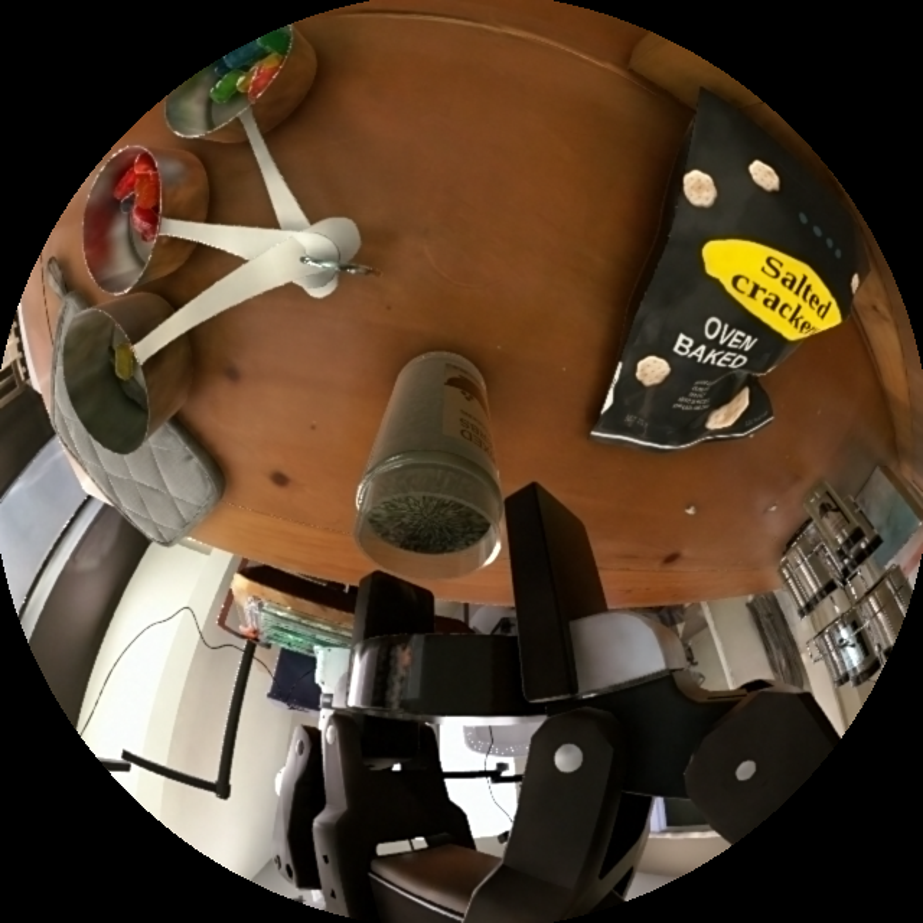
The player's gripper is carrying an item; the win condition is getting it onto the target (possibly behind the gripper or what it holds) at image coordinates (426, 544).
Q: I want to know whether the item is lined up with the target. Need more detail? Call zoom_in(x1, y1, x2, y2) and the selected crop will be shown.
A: zoom_in(330, 440, 710, 820)
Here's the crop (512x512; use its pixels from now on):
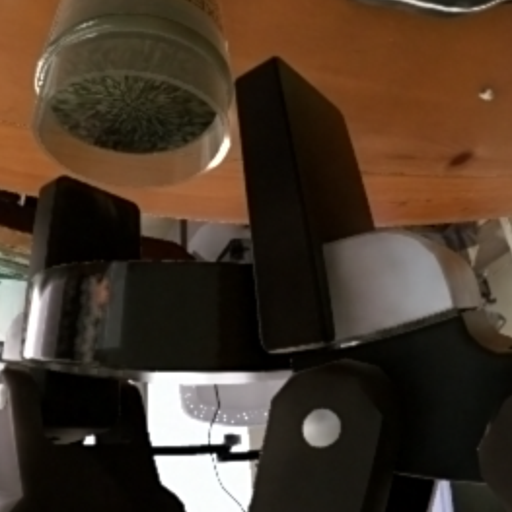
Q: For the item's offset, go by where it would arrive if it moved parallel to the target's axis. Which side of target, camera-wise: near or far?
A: Near.
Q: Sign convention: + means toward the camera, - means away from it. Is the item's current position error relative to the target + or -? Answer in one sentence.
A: The error is +.
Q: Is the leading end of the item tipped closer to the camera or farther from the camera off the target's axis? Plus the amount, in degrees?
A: 2.7 deg closer
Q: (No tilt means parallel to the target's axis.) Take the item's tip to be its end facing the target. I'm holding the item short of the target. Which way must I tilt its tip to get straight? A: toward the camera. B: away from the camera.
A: B
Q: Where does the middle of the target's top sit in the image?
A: (129, 140)
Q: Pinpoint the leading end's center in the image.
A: (182, 302)
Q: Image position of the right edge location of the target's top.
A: (229, 143)
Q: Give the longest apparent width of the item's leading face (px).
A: 302
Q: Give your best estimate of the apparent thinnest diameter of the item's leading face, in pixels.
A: 66
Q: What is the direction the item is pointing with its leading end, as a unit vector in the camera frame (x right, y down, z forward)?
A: [0.03, -0.67, 0.75]
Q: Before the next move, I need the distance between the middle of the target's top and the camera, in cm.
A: 8.8 cm
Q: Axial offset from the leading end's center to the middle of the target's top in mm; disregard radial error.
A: 34.0 mm
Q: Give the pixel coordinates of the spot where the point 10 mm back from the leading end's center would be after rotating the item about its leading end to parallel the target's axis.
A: (183, 364)
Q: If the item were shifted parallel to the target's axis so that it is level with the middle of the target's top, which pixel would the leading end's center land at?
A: (179, 129)
